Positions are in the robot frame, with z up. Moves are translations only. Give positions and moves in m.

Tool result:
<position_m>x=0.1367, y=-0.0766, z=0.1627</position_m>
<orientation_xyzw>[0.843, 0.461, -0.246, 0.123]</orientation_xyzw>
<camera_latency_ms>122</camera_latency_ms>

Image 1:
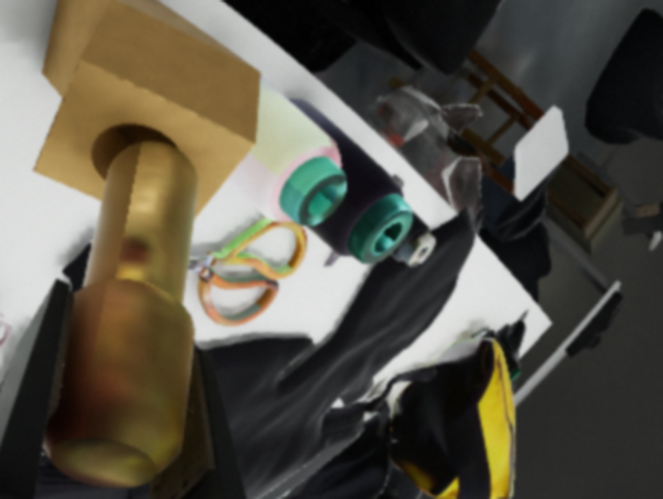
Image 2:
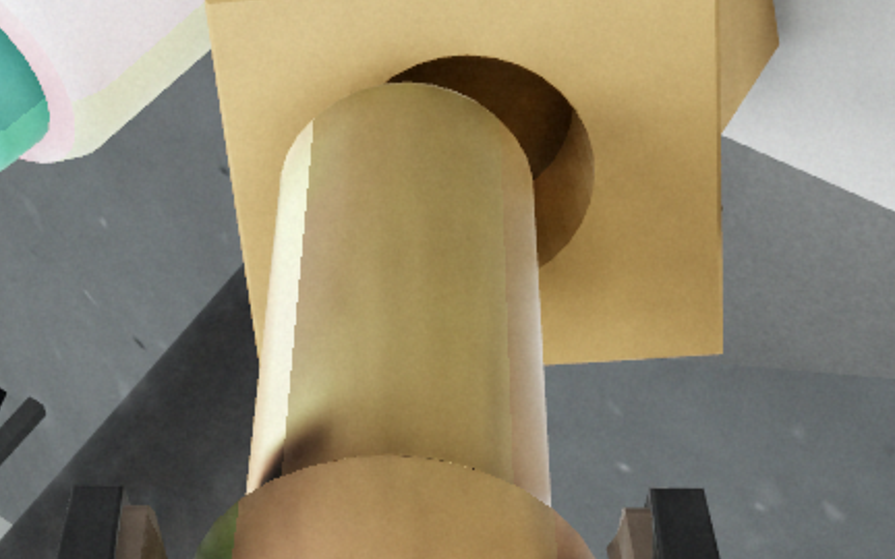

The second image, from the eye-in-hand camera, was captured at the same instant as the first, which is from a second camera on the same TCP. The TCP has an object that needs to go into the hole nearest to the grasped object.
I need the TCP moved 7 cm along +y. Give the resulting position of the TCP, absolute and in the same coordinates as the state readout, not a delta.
x=0.1367, y=-0.0066, z=0.1627
